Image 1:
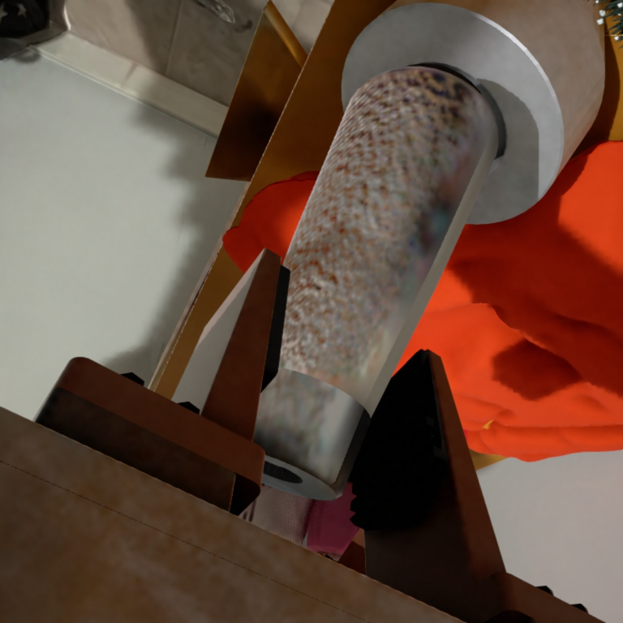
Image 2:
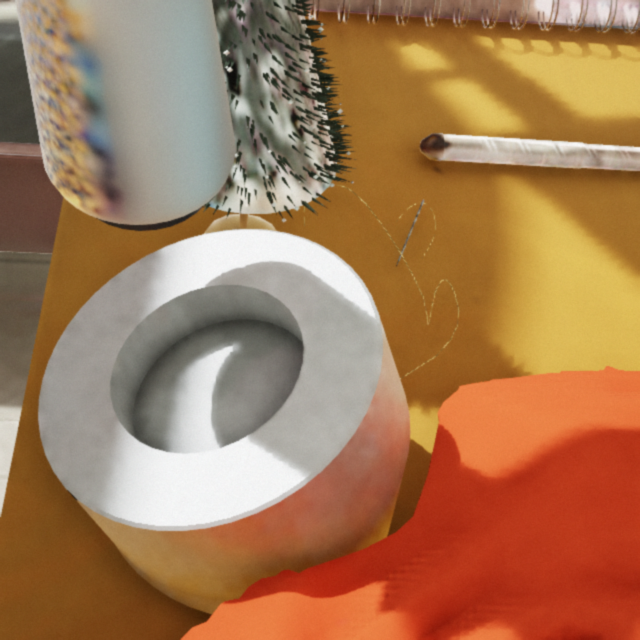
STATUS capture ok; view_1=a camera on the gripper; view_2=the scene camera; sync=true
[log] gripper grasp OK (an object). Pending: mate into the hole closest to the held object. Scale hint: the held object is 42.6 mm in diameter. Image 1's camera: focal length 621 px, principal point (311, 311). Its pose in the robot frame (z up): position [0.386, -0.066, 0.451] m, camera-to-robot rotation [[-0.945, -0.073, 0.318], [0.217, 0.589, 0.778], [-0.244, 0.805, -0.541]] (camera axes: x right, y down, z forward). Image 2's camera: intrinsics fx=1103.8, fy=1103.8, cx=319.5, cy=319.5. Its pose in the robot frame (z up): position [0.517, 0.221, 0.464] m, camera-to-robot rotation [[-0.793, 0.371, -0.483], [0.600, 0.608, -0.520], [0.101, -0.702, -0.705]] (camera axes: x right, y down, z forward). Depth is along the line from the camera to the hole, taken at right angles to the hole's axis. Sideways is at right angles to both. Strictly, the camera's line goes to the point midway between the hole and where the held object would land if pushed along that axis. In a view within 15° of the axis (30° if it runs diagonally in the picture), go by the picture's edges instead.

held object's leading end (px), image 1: (430, 109)
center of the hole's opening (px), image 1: (441, 127)
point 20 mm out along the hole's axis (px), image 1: (413, 159)
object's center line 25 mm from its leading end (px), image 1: (403, 173)
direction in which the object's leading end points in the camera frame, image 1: [0.37, -0.82, 0.44]
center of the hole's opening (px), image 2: (205, 364)
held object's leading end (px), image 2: (145, 181)
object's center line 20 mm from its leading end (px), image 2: (135, 117)
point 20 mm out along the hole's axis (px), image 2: (177, 314)
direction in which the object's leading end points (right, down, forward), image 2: [-0.01, 0.60, 0.80]
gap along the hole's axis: 32.1 mm
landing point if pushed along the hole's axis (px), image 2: (190, 267)
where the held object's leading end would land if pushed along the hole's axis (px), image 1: (480, 55)
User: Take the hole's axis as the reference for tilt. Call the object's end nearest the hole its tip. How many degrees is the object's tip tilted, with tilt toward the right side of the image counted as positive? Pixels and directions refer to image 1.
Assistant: -14°
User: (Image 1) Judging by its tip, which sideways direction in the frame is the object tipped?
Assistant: Left
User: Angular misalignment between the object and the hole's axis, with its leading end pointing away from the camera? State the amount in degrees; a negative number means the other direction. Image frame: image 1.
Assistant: 0
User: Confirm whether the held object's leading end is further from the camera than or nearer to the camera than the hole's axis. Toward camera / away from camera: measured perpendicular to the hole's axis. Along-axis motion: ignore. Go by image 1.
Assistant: nearer
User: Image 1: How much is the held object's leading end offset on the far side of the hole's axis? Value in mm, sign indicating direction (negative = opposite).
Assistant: -30.9
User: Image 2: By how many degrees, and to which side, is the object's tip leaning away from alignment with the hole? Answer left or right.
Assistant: 13 degrees, left
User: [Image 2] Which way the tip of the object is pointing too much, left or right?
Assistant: It points too much to the left.
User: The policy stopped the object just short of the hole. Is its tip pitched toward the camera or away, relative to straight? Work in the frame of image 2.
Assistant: Its tip is pitched away from the camera.
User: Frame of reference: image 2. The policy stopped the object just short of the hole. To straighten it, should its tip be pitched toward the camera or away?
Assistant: Its tip should be pitched toward the camera.
